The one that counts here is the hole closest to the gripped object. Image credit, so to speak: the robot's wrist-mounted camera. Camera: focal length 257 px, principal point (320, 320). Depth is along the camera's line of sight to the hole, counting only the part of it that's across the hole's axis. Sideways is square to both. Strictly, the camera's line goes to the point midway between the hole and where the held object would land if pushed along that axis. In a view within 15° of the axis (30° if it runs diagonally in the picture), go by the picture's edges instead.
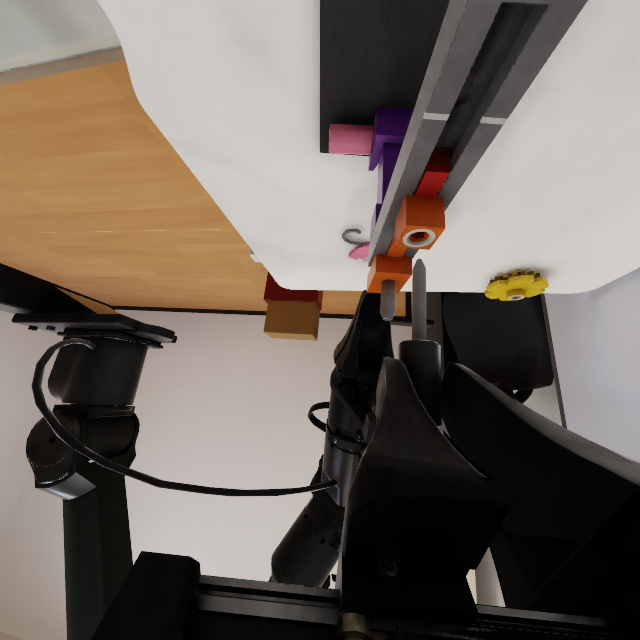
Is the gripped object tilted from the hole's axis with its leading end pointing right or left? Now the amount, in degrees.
Right, 1°

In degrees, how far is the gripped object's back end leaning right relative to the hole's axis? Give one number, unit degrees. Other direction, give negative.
-1

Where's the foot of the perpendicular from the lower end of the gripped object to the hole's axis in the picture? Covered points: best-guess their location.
(419, 259)

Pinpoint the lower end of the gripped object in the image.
(419, 259)

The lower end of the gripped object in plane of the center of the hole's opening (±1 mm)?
No

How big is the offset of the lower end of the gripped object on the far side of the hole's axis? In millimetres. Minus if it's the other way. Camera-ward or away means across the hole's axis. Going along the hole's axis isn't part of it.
+0.1

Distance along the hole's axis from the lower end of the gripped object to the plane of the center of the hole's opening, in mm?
11.4 mm

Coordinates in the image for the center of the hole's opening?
(418, 238)

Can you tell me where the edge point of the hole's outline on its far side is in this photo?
(418, 244)

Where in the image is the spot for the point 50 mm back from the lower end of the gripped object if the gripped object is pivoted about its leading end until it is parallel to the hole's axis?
(421, 364)

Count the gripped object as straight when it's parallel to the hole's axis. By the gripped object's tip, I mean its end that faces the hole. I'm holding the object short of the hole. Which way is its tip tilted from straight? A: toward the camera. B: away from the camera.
A

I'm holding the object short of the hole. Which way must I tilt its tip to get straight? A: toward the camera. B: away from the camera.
B

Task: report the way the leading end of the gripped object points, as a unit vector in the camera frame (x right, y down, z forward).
[0.09, -0.97, 0.22]

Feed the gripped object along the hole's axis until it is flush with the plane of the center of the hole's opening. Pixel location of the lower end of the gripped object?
(418, 238)
